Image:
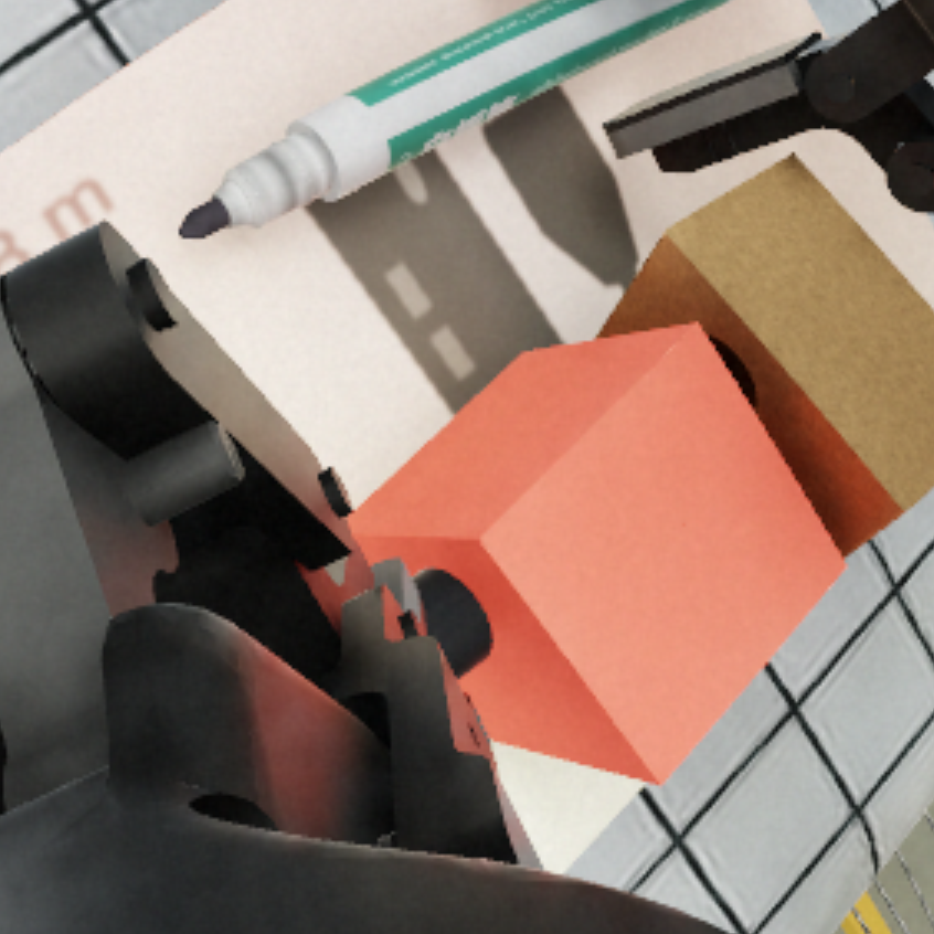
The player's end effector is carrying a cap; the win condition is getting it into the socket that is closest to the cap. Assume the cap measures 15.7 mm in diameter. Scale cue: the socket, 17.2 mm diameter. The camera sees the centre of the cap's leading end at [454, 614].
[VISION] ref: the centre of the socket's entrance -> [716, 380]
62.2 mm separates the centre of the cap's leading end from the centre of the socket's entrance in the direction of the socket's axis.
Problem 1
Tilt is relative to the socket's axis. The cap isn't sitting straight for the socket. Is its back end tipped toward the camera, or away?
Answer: Toward
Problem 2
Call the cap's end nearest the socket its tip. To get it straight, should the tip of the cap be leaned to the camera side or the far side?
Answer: Lean it 9° to the camera side.
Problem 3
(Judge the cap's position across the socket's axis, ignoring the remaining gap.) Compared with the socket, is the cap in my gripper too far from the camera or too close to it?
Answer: It's too close to the camera.
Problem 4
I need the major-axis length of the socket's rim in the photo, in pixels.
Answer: 105 px
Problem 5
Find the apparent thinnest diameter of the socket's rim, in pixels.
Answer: 61 px
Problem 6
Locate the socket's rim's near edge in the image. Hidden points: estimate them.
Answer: [742, 360]
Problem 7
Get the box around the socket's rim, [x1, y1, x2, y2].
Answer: [677, 333, 756, 425]
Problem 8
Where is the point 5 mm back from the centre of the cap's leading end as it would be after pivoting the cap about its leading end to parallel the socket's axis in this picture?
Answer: [427, 634]
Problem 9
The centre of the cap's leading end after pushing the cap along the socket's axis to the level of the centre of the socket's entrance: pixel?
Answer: [740, 403]
